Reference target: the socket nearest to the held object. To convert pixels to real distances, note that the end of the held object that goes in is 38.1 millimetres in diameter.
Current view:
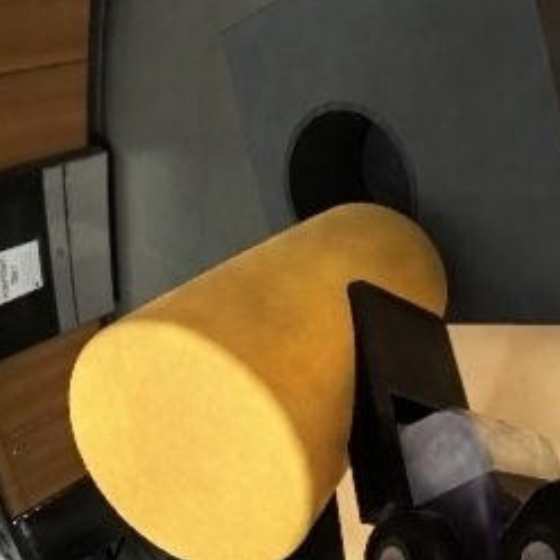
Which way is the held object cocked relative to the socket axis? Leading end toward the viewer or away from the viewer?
away

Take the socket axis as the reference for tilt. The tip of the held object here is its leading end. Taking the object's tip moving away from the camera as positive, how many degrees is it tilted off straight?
21°

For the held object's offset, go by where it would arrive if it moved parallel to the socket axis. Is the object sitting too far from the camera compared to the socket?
No

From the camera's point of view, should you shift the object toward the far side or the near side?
The far side

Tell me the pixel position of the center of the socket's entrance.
(344, 190)

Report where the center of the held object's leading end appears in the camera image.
(366, 284)

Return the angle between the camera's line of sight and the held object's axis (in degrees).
26

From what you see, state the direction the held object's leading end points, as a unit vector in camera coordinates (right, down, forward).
[0.24, -0.38, 0.89]

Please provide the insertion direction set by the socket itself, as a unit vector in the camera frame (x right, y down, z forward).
[0.57, -0.39, 0.72]

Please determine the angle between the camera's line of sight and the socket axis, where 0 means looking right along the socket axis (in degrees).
44

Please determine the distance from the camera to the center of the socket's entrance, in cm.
14.8 cm

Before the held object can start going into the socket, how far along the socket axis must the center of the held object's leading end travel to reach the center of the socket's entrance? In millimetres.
8.2 mm

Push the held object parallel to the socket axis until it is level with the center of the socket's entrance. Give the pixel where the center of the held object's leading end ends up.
(388, 273)

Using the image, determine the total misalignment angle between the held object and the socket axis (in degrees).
22
